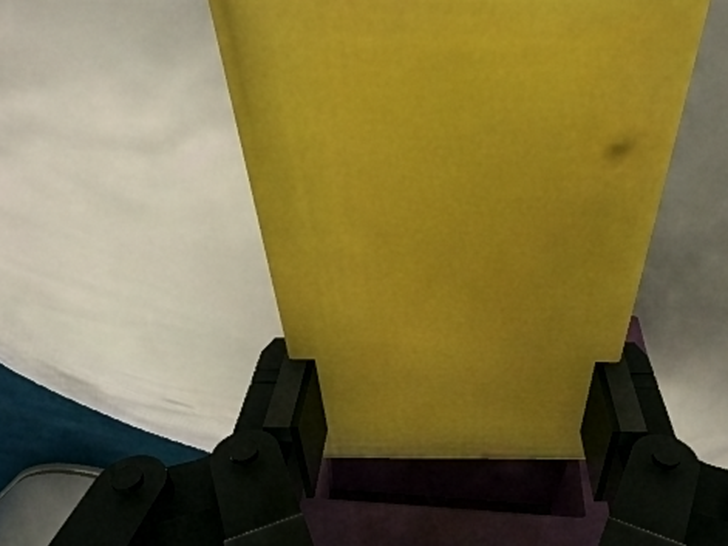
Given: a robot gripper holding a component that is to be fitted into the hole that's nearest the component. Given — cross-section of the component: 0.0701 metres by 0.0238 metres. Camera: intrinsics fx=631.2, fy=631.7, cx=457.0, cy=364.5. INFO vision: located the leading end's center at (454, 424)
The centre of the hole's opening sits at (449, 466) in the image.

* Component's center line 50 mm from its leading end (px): (455, 260)
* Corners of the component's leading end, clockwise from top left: (325, 390), (582, 392), (596, 460), (310, 459)
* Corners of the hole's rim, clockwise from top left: (323, 417), (576, 438), (586, 518), (306, 497)
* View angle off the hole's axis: 35°
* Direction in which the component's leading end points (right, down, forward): [-0.01, 0.74, 0.68]
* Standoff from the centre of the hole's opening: 13.4 mm
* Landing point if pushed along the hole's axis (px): (449, 454)
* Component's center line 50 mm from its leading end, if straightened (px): (476, 271)
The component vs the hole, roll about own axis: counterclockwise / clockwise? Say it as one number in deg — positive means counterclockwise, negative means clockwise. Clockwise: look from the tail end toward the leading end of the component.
2
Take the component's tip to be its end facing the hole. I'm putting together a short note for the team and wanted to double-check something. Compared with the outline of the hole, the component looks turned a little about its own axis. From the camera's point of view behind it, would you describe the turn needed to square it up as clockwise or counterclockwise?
Clockwise
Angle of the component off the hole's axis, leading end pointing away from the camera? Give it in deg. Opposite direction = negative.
-4
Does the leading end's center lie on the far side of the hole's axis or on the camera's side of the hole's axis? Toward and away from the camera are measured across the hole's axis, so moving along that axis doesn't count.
Far side
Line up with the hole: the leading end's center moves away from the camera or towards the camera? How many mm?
Towards, 3.9 mm
